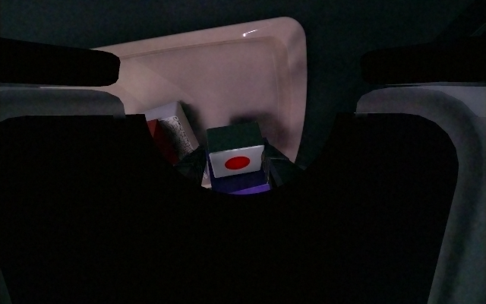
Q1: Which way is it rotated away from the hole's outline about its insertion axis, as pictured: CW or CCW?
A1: CW

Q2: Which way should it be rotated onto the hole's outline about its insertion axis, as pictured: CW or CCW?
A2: CCW

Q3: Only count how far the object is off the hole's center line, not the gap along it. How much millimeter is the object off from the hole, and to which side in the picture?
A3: 5 mm to the left

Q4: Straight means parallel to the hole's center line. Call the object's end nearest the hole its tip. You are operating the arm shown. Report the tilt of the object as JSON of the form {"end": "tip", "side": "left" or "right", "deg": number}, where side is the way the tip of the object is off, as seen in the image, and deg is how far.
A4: {"end": "tip", "side": "left", "deg": 4}

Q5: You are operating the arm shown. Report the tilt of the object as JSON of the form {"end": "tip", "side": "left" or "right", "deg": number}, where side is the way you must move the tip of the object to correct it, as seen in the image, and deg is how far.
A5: {"end": "tip", "side": "right", "deg": 4}
